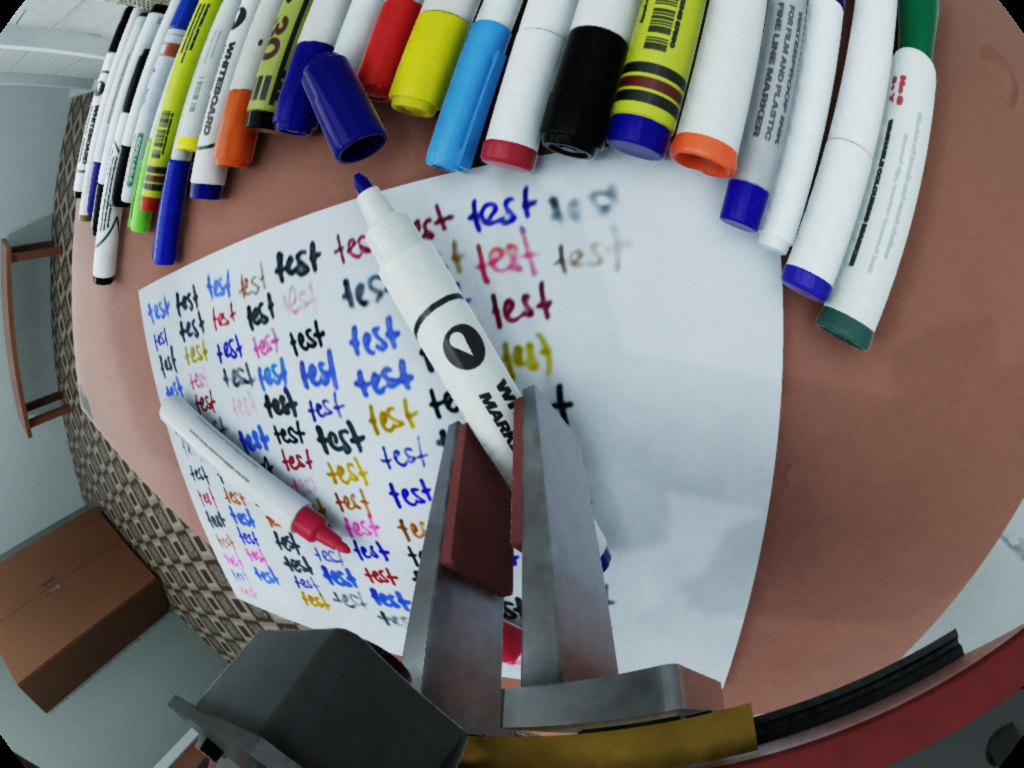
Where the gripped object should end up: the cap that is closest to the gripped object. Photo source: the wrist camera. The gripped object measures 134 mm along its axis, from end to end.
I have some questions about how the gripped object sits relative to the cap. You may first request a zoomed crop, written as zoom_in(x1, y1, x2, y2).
zoom_in(220, 80, 440, 300)
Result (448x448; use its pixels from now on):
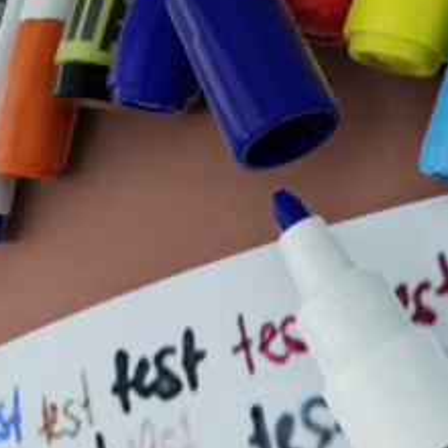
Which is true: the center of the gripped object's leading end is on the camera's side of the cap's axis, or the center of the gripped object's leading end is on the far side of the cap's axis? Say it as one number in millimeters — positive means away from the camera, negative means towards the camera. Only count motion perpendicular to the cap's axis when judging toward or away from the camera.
-8
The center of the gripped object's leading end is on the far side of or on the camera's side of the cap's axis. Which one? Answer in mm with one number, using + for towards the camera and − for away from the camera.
+8
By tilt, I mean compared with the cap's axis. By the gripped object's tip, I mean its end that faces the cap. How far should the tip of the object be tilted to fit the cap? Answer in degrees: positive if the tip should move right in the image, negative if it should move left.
+4°
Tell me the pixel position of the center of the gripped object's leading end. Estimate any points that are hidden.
(276, 188)
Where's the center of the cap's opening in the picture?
(290, 140)
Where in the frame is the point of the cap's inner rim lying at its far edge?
(297, 156)
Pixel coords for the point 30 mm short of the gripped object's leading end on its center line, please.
(387, 380)
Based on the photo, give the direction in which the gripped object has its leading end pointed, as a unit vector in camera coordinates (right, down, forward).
[-0.49, -0.84, -0.23]
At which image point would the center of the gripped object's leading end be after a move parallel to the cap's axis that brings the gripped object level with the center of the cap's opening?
(250, 132)
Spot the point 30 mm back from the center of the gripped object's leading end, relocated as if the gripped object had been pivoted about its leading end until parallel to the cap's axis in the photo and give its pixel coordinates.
(374, 388)
